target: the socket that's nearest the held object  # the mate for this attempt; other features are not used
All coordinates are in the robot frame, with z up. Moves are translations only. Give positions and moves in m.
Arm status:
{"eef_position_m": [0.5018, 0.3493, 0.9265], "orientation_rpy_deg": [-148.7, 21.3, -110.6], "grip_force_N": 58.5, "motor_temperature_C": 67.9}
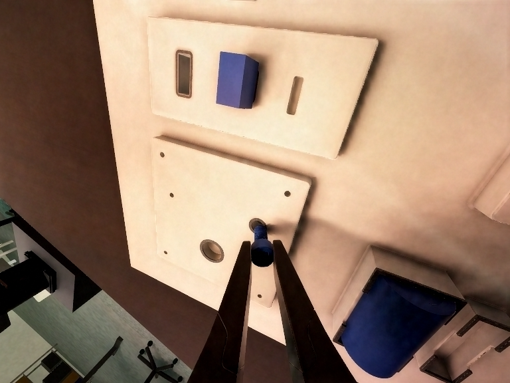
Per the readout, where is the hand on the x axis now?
0.5018
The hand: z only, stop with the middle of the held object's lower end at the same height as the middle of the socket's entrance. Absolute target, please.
[0.5018, 0.3493, 0.9244]
